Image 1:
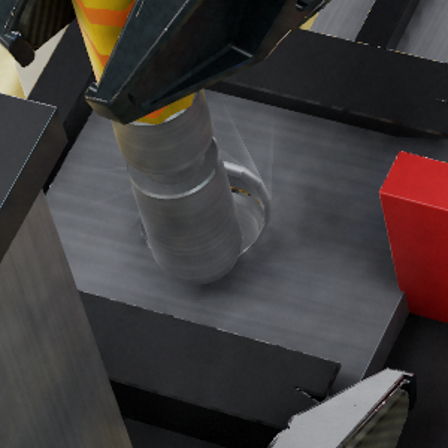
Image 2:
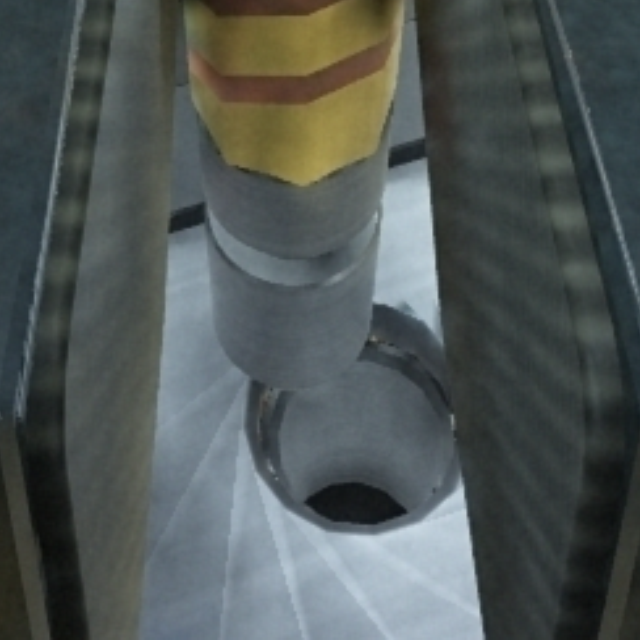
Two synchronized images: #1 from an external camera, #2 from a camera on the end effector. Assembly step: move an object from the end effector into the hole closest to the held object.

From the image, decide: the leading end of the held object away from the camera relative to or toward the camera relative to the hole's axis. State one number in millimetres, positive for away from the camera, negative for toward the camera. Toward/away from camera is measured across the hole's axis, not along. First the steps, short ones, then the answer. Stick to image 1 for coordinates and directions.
Image 1: leading end at (200,254), hole at (205,213)
Image 2: leading end at (291,325), hole at (358,413)
Let g be the gap along the axis, d the offset away from image 1's camera, and s the offset to the right in image 1
s ≈ -2.1 mm
In image 1 it looks -4.9 mm out along the axis: 0.61 g + 0.79 d = -4.9
In image 2 it looks 5.7 mm out along the axis: 0.34 g - 0.46 d - 0.82 s = 5.7
Solving: g = 1.6 mm, d = -7.5 mm
Final answer: -7.5
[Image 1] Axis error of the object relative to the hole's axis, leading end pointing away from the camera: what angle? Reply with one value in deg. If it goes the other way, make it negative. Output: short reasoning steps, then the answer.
If it were straight, the object would be seen about 37° from end-on
It's seen about 38° from end-on
Its rear end leans 38 - 37 = 1° away from the camera, so its leading end points toward the camera
Final answer: -1
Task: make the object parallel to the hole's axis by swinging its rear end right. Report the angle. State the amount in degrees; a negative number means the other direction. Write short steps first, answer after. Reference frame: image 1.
Leading end at (200,254)
30 mm back along its center line: (158,110)
If it were straight, that would be at (160,112)
The difference has a component of 0.7 px left
At about 8.15 px/mm, that's 0.7 / 8.15 = 0.1 mm
Its rear end leans asin(0.1 / 30) = 0° that way
Final answer: 0
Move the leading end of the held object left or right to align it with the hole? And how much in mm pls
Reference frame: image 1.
2.1 mm right
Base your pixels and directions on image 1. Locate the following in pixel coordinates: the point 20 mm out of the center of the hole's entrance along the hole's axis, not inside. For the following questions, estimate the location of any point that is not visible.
(179,120)
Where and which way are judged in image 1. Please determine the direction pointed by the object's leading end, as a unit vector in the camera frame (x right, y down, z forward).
[0.18, 0.57, 0.80]
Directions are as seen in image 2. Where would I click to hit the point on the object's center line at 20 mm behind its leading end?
(292,205)
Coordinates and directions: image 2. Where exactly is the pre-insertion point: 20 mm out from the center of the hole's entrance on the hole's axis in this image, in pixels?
(366,301)
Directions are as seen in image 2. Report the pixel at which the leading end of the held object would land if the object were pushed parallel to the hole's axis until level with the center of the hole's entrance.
(291,334)
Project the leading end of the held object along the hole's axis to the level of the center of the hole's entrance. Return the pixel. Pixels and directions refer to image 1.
(203,261)
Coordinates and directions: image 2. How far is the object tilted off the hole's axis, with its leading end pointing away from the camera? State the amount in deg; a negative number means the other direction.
0
